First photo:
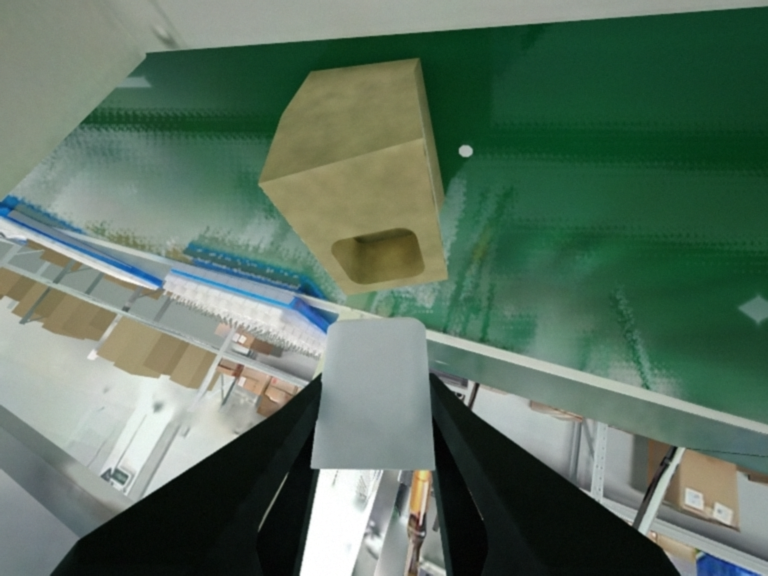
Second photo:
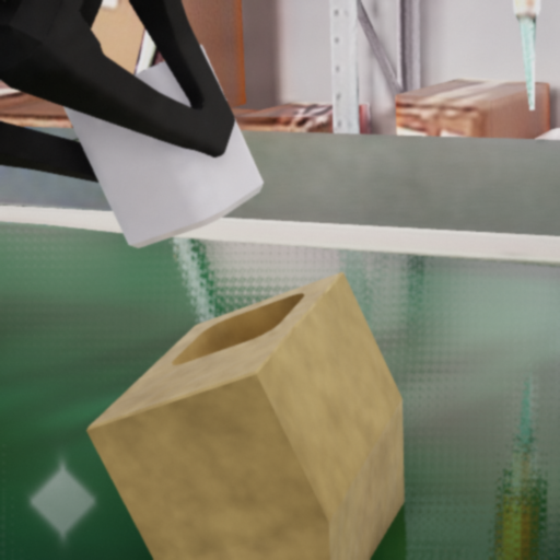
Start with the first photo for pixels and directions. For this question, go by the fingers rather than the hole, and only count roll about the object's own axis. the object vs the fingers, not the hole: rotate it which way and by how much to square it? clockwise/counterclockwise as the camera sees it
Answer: clockwise, 8°

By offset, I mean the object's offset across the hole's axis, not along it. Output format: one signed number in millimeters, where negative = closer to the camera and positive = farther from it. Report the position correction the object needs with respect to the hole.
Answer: -5.0

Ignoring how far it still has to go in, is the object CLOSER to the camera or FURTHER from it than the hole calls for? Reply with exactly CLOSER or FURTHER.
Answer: FURTHER

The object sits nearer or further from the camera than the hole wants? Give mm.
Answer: Further, 5.0 mm.

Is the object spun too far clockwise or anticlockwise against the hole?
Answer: clockwise
